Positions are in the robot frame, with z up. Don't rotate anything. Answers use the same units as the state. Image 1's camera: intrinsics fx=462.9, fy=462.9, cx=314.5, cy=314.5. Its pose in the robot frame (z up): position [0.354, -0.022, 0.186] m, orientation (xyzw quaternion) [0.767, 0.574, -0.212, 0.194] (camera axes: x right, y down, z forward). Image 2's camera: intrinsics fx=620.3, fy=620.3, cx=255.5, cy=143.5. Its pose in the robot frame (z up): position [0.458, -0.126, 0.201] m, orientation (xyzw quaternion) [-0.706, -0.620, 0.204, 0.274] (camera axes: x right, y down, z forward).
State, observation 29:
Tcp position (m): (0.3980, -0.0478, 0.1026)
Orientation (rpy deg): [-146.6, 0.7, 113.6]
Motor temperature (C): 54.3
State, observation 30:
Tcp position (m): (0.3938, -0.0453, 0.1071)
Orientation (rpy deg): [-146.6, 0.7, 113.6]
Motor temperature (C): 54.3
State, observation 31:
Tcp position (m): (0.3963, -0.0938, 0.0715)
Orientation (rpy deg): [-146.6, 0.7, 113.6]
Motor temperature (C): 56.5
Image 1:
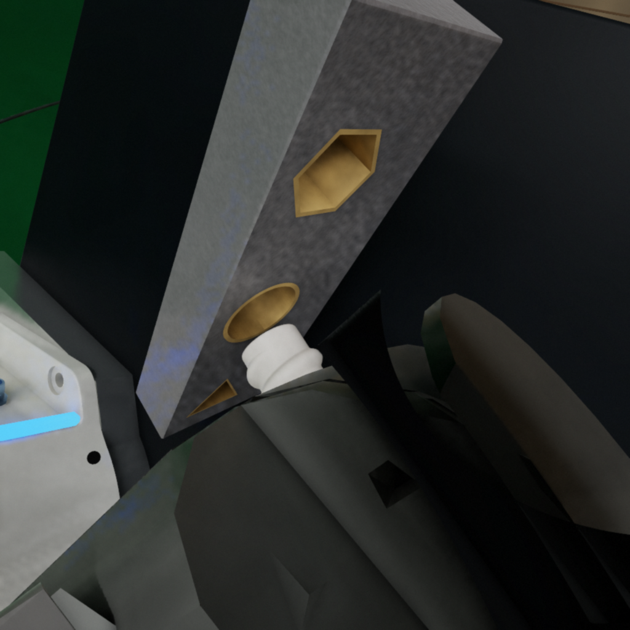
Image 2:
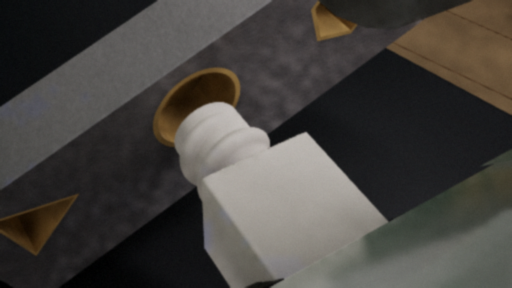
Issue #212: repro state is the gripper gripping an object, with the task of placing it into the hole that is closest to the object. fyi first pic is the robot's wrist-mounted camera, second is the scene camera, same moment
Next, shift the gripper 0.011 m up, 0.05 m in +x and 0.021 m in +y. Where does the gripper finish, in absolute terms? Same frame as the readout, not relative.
(0.4463, -0.0728, 0.0825)
